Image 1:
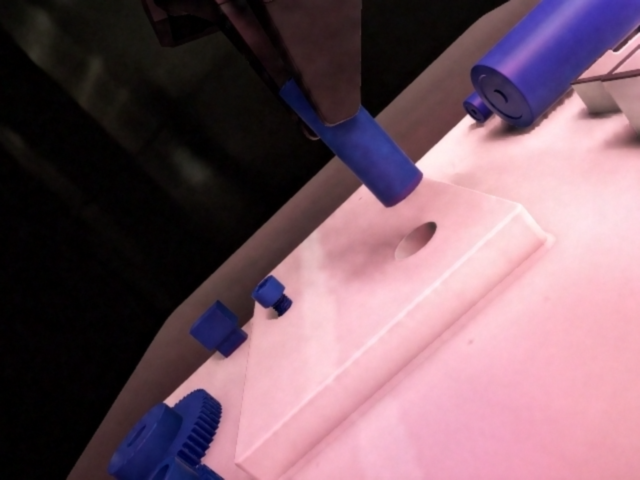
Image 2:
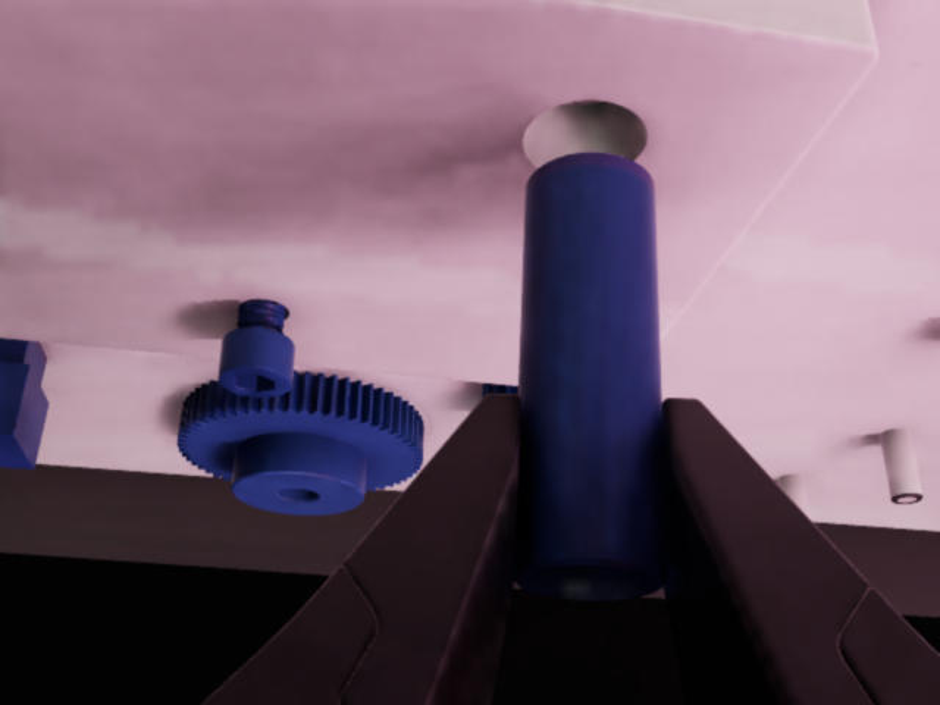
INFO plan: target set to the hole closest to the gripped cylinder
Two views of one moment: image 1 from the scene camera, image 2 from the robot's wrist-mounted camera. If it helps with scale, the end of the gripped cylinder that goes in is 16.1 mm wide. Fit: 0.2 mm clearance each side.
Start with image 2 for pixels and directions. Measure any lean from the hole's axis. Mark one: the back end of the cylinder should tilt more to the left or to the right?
right
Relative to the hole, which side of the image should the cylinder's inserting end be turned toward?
Left
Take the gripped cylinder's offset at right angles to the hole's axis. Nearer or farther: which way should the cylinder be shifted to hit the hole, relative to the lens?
Farther
